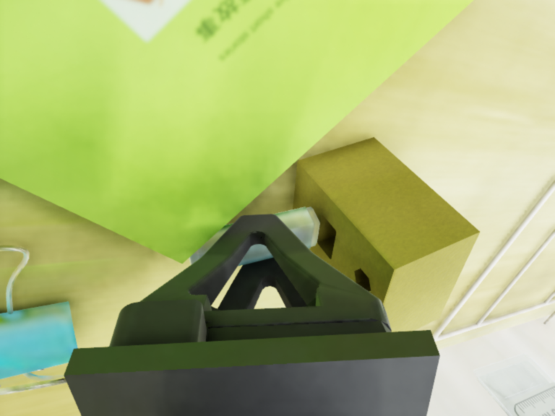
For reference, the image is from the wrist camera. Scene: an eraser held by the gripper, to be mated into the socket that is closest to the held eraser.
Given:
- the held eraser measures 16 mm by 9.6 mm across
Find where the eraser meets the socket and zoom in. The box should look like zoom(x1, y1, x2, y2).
zoom(150, 120, 360, 330)
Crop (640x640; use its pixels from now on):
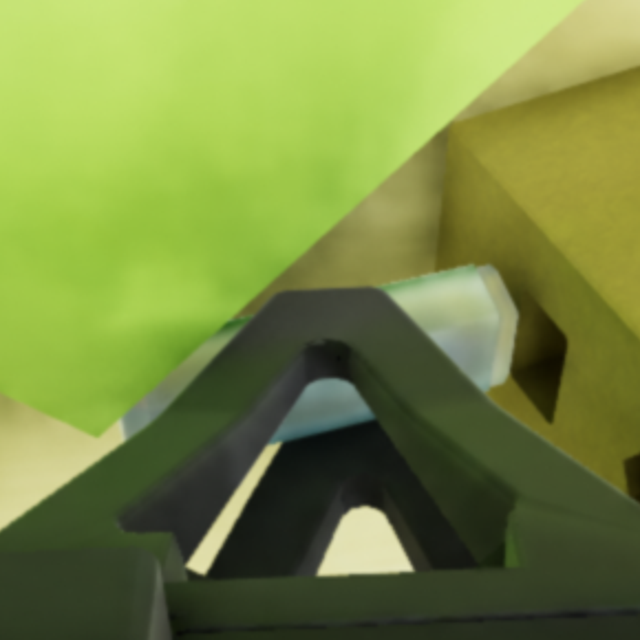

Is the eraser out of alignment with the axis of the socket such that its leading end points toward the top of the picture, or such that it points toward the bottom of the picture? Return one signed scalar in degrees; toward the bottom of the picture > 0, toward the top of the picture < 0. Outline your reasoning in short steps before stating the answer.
Leading end at (502, 323)
30 mm back along its center line: (280, 376)
If it were straight, that would be at (295, 399)
The difference has a component of 28.1 px toward the top of the picture
At about 8.02 px/mm, that's 28.1 / 8.02 = 3.5 mm
Its tail end leans asin(3.5 / 30) = 7° that way, so its leading end points toward the bottom of the picture
Answer: 7

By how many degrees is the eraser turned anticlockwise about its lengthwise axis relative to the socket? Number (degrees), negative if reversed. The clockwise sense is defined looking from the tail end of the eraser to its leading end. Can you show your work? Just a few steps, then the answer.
Across its leading end, its midline runs from (489, 298) to (515, 349)
Matched to the socket, that would run from (489, 299) to (515, 347)
So it's rolled about 4° clockwise
Answer: -4

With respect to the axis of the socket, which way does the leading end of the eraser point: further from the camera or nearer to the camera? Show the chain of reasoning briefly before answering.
If it were straight, the eraser would be seen about 64° from end-on
It's seen about 73° from end-on
Its tail end leans 73 - 64 = 9° further from the camera, so its leading end points nearer to the camera
Answer: Nearer

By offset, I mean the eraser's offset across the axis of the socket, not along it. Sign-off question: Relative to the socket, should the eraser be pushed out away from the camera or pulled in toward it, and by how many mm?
In toward the camera, 1.9 mm

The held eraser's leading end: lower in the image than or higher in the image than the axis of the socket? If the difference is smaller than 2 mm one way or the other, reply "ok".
Higher

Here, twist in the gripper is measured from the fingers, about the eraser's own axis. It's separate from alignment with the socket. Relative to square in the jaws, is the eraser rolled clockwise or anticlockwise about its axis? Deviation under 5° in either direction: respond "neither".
Clockwise
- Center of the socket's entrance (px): (538, 357)
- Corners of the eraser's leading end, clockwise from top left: (494, 260), (520, 311), (509, 384), (485, 333)
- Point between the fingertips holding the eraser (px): (344, 353)
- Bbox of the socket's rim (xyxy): [509, 286, 568, 427]
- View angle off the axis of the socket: 63°
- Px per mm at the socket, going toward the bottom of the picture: 7.7
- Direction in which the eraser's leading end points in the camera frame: [0.95, -0.21, 0.24]
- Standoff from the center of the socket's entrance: 2.1 mm
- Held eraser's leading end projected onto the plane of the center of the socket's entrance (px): (515, 318)
